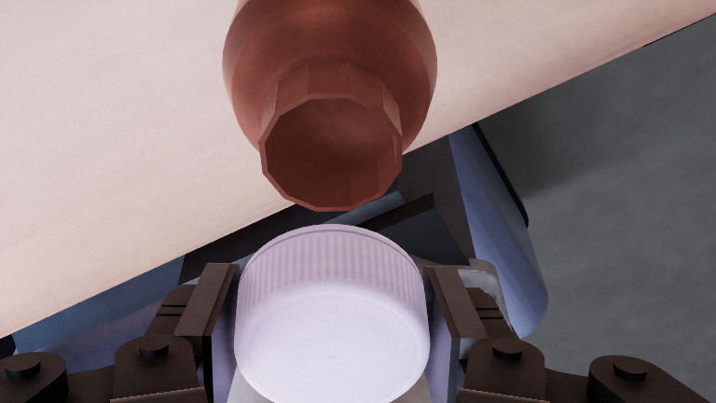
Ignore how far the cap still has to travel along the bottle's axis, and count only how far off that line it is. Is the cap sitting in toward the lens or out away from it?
out
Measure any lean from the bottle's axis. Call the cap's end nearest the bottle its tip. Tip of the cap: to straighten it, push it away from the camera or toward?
Toward
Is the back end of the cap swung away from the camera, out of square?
No
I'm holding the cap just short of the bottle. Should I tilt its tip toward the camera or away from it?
Toward the camera.
